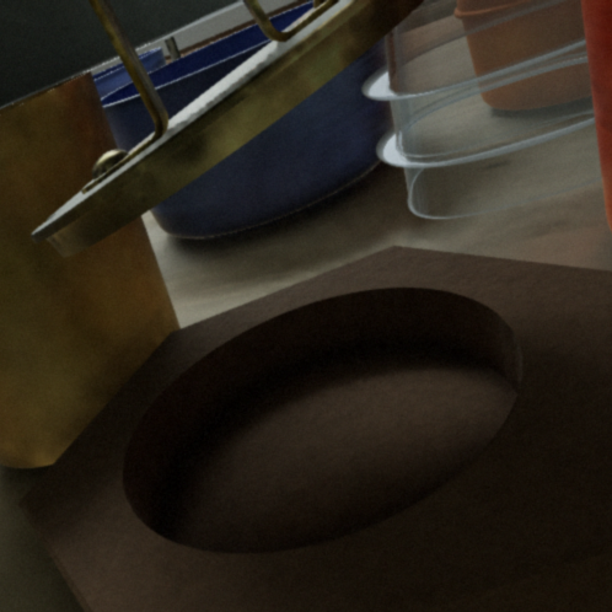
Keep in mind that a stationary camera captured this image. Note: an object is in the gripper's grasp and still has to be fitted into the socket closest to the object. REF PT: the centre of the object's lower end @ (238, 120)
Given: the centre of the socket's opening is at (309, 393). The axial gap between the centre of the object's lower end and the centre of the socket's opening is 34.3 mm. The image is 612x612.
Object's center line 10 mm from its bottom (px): (191, 38)

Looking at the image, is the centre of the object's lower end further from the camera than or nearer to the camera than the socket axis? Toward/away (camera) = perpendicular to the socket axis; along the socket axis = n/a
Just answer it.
Further

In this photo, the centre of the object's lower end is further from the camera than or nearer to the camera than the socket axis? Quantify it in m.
0.012 m further

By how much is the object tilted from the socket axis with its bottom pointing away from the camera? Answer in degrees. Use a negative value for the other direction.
-4.6

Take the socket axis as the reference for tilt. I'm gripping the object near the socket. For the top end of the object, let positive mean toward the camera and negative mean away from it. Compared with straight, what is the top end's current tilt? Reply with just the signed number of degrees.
-4.6
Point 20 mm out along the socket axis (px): (261, 266)

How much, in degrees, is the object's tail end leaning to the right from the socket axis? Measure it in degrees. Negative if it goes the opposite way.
-11.8

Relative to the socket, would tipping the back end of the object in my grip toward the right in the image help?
Yes

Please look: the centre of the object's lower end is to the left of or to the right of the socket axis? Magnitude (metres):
0.004 m right
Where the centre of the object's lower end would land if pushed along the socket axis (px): (319, 349)
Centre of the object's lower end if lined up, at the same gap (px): (216, 148)
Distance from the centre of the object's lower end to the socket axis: 0.012 m
